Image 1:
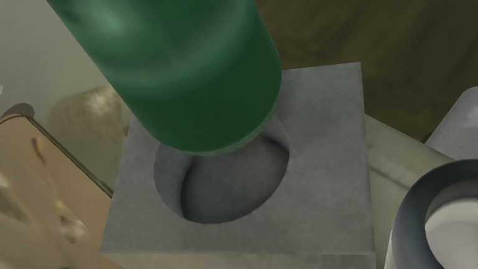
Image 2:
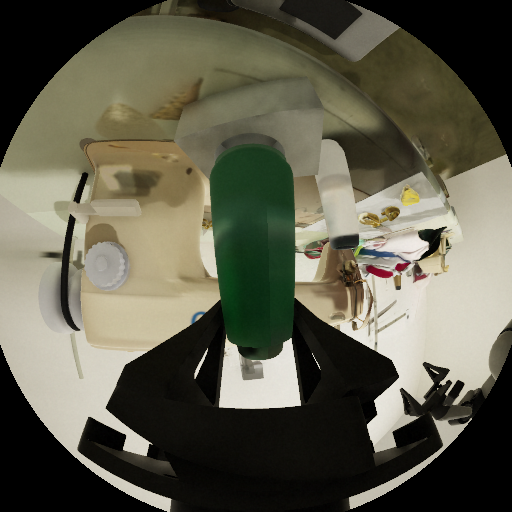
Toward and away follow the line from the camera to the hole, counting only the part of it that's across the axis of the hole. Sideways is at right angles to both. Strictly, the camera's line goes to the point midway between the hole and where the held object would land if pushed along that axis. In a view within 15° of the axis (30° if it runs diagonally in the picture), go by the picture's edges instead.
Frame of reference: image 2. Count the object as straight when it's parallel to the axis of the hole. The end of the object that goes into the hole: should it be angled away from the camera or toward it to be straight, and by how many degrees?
Away from the camera, 4°
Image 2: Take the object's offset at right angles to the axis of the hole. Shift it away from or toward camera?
Away
